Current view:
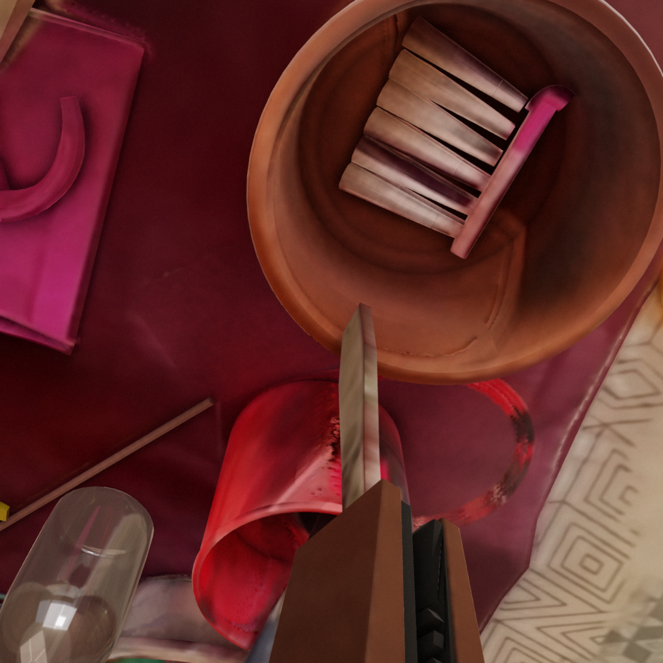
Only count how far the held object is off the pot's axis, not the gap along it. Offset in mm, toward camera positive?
-26 mm

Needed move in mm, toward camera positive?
26 mm

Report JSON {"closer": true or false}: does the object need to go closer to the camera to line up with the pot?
{"closer": true}

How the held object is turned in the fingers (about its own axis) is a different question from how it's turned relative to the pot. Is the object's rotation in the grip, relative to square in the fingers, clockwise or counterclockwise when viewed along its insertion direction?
Counterclockwise

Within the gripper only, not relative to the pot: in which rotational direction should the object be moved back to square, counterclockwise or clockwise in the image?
Clockwise

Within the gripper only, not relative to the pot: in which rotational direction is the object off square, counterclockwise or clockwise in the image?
Counterclockwise

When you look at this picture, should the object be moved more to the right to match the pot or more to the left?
right

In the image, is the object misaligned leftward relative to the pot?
Yes

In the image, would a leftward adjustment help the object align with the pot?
No
